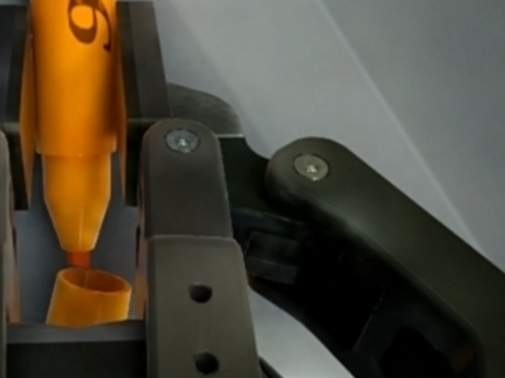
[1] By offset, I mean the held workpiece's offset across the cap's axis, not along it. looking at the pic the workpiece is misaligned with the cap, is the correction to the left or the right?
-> to the right

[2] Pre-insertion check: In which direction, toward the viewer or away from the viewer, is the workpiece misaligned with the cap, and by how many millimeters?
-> Away from the viewer, 2 mm

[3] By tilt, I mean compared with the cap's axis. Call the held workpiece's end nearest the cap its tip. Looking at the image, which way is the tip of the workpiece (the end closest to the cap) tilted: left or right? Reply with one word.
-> right

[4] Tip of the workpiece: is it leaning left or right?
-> Right.

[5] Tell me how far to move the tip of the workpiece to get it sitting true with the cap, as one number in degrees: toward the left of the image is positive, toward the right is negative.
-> 11°
